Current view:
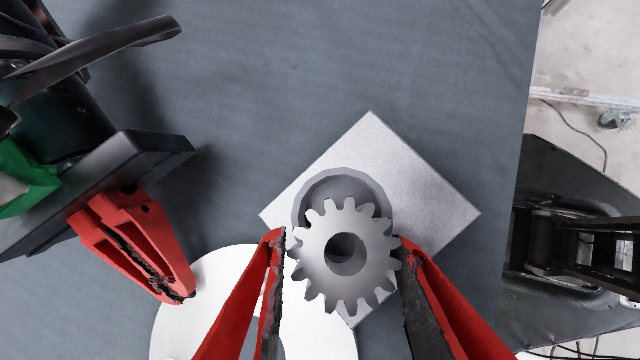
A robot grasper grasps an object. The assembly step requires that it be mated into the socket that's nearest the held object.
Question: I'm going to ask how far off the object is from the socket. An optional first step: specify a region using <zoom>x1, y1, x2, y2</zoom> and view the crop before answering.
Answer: <zoom>230, 130, 460, 360</zoom>
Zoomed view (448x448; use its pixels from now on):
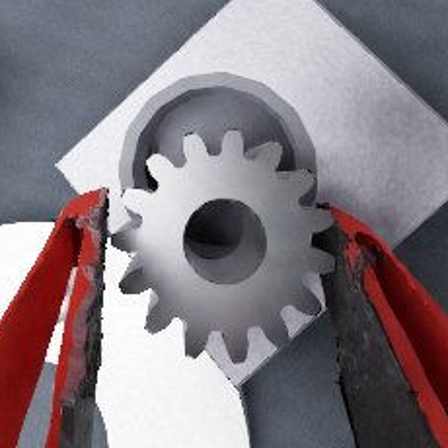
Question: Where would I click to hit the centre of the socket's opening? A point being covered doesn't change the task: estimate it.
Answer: (214,170)
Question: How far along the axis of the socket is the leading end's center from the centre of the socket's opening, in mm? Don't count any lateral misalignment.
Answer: Can't tell exactly from nearly end-on: probably 3 to 16 mm. A look from the side would settle it.
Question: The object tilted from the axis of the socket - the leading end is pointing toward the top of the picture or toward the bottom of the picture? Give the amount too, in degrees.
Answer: down, 3°
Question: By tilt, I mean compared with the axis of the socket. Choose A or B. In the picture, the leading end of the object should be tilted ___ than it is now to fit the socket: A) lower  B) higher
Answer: B
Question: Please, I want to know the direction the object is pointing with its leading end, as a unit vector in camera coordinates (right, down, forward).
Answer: [-0.01, 0.18, 0.98]
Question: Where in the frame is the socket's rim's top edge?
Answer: (213,85)
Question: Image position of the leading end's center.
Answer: (212,227)
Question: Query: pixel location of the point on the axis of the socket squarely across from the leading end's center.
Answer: (212,170)
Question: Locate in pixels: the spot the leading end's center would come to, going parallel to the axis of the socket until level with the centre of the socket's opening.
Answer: (214,222)
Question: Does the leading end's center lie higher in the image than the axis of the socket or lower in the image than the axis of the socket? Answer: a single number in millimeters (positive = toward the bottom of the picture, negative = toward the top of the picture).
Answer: 13.4
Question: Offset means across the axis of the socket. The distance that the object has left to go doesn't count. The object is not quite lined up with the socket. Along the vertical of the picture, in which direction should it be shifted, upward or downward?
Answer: Upward
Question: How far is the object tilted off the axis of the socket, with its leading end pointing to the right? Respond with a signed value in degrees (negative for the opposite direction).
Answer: -10
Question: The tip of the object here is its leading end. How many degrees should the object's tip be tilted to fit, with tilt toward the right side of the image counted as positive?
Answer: 10°
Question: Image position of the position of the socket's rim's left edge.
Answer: (131,169)
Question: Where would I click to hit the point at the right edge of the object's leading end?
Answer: (300,227)
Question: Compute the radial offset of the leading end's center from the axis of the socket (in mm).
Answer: 13.4 mm
